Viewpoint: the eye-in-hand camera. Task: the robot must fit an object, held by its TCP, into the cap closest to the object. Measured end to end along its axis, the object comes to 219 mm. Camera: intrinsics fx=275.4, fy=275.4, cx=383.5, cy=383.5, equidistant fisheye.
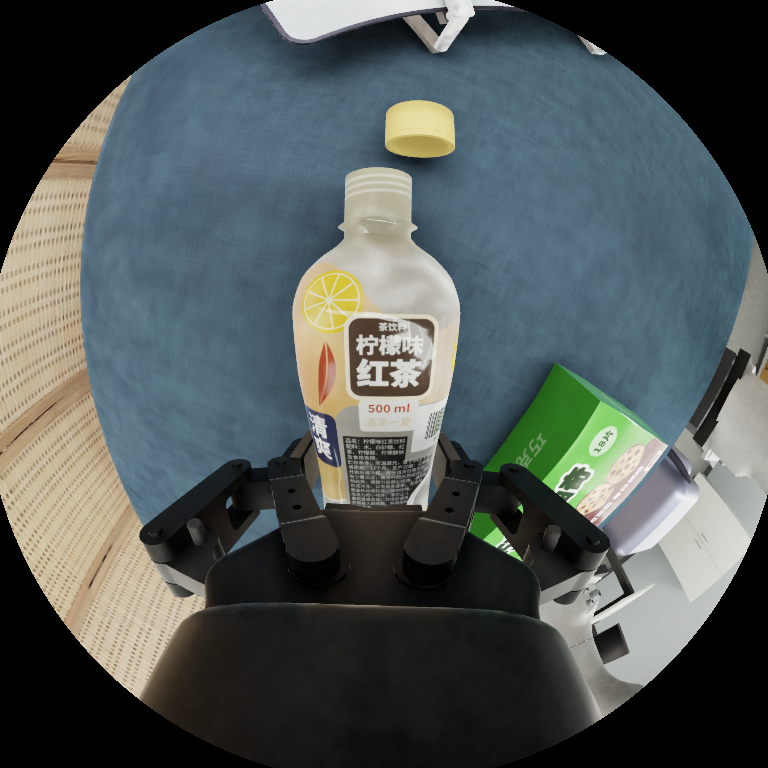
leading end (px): (378, 179)
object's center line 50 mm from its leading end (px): (376, 299)
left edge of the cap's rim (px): (389, 146)
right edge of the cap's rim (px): (449, 149)
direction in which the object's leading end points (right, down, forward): [0.02, -0.93, -0.37]
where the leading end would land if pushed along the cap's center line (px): (379, 134)
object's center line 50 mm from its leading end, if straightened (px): (377, 298)
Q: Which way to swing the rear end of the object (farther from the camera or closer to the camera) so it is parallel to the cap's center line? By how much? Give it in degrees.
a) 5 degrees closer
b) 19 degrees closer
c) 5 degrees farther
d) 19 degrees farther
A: c
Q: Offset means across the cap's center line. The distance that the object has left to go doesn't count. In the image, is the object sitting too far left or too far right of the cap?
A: Left
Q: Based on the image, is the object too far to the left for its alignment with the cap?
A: Yes
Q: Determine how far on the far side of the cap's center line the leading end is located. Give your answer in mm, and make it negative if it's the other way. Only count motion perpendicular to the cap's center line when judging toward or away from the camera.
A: -13.8
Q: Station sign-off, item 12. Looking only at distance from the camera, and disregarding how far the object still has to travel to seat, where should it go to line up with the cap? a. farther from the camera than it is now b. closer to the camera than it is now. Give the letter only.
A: a
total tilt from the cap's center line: 5 degrees
